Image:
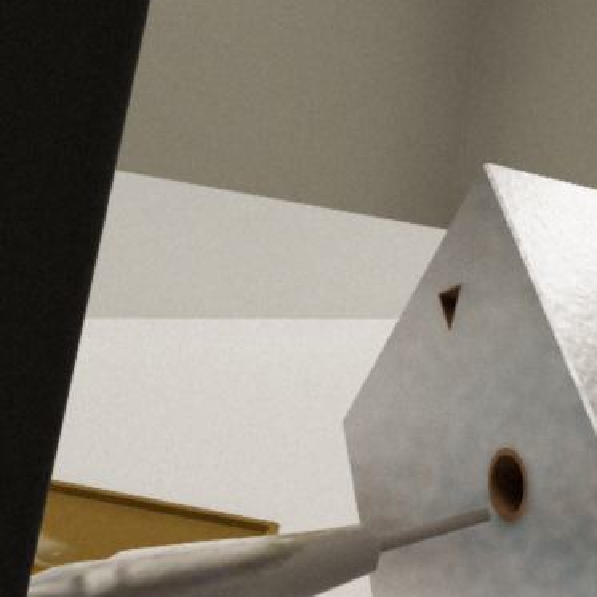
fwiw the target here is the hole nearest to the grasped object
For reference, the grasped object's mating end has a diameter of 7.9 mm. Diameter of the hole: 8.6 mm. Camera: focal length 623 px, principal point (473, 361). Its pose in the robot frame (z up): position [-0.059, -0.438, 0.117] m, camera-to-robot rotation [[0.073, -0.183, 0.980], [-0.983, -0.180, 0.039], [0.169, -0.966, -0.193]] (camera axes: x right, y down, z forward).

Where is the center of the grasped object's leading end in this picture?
(486, 514)
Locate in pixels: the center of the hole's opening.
(506, 484)
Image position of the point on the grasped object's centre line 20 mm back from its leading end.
(353, 551)
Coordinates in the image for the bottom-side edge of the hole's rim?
(509, 514)
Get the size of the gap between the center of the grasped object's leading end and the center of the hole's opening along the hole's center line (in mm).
2.2
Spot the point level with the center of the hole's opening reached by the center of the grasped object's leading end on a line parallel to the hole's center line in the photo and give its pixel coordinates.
(499, 513)
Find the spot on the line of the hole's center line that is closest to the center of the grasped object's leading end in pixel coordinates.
(493, 485)
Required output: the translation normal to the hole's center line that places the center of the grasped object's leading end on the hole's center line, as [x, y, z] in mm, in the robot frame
[-0.3, -0.2, 4.8]
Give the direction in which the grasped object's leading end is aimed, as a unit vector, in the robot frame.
[0.53, -0.83, 0.19]
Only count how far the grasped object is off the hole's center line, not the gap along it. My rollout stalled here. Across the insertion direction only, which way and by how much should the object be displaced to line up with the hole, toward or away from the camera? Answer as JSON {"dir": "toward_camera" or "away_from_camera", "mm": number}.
{"dir": "toward_camera", "mm": 2.6}
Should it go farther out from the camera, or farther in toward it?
Farther in toward the camera, 2.6 mm.
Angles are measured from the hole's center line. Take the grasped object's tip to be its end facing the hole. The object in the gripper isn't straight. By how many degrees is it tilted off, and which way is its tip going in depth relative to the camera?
5°, tip toward the camera
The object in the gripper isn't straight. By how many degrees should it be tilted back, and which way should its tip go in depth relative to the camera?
5°, tip away from the camera
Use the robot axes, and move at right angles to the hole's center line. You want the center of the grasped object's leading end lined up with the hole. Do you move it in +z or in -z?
+z
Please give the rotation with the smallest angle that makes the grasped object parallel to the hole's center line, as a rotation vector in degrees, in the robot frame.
[9, 6, 0]
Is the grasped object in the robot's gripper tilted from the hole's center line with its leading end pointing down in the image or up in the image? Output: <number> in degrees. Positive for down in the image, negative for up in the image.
-9
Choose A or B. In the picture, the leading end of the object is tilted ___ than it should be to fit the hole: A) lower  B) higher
B
